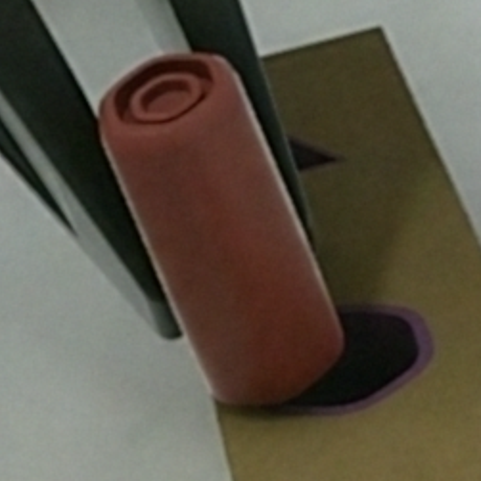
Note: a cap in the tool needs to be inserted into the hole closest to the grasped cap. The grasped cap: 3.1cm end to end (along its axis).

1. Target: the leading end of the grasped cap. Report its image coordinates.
[274, 355]

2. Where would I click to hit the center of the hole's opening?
[339, 358]

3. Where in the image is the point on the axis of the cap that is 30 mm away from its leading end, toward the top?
[165, 96]

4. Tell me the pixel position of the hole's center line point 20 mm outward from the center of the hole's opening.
[293, 167]

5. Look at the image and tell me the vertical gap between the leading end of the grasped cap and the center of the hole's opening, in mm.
2.4 mm

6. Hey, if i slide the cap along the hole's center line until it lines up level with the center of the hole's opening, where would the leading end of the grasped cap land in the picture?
[280, 377]

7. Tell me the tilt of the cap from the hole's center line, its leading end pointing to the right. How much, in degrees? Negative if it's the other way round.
6.0

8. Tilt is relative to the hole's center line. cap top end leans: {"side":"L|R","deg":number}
{"side":"L","deg":6.0}

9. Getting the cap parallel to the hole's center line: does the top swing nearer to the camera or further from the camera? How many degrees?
Further, 8.4 degrees

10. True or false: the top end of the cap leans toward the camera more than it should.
True

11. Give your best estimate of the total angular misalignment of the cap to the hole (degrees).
10.3 degrees
